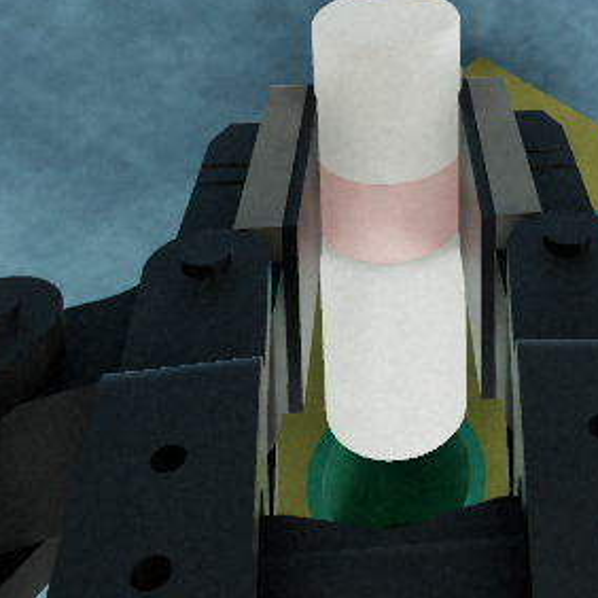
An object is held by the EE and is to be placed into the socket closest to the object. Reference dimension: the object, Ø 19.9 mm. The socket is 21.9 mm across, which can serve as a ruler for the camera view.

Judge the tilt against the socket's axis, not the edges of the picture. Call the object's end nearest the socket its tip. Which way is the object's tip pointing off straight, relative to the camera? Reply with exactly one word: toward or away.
toward
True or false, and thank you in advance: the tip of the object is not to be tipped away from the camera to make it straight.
False
